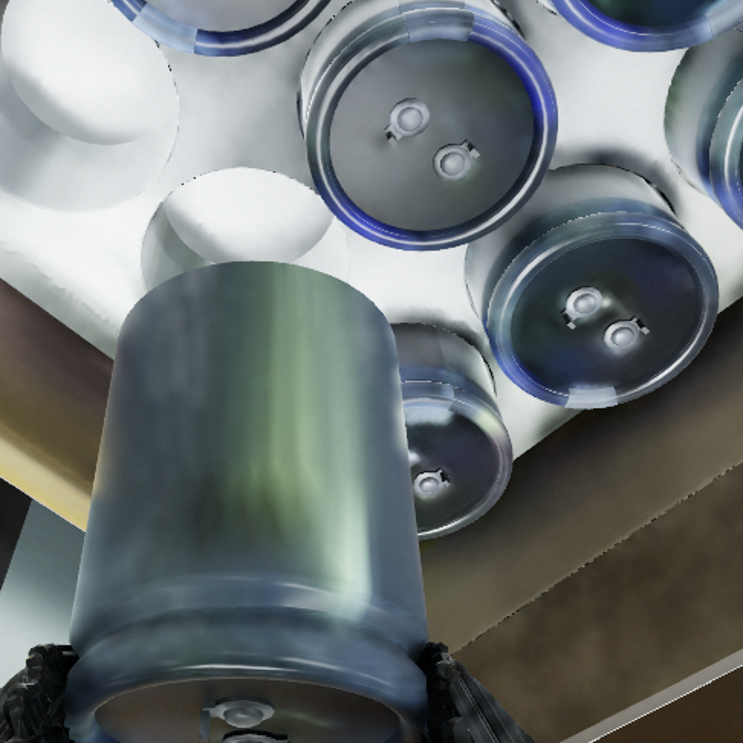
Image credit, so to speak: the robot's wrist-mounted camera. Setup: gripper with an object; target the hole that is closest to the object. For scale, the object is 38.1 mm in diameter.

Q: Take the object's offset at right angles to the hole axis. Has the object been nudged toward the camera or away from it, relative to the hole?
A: Toward it

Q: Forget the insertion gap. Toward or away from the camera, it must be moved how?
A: Away from the camera

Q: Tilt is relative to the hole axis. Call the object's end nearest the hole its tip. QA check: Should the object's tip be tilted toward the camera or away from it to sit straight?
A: The tip should be tilted 16° away from the camera.

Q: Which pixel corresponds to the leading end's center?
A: [256, 353]

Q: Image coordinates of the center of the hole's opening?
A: [244, 266]

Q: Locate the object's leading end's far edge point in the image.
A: [250, 431]

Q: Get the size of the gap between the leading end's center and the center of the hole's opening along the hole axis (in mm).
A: 45.1 mm

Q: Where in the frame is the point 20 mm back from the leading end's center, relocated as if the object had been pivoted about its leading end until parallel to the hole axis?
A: [252, 447]

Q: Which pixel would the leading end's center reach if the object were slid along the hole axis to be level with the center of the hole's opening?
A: [262, 213]

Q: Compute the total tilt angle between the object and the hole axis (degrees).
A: 16°
